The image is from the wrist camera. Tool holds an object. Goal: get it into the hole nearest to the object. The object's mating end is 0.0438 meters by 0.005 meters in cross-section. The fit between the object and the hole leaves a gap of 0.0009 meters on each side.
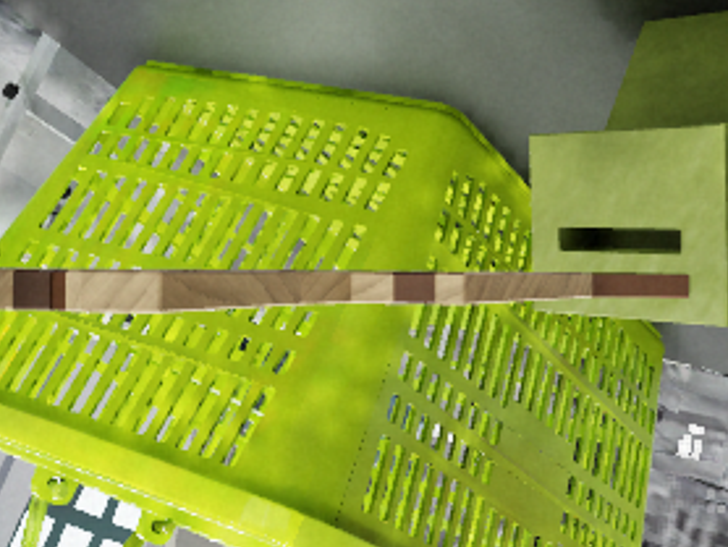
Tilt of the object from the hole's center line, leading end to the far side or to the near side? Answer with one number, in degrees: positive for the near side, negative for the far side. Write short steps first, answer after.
If it were straight, the object would be seen about 47° from end-on
It's seen about 31° from end-on
Its tail end leans 47 - 31 = 16° to the near side, so its leading end points to the far side
Answer: -16

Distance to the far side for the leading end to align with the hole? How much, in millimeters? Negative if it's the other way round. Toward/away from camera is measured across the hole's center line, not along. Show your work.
Leading end at (536, 281), hole at (617, 240)
Gap along the axis ≈ 28.5 mm
Pushed straight in, it lands at (612, 274)
Its miss has a component of 7.6 px to the far side
Scale that way ≈ 2.67 px/mm
Offset = 7.6 / 2.67 = 2.8 mm
Answer: -2.8

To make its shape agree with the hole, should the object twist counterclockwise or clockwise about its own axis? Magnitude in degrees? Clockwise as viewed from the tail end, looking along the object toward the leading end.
1° clockwise

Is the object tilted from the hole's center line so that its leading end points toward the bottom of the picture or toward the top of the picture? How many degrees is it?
3° down
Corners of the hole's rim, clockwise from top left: (558, 227), (681, 229), (681, 255), (559, 250)
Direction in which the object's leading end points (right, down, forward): [0.55, 0.04, 0.84]
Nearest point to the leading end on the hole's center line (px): (540, 246)
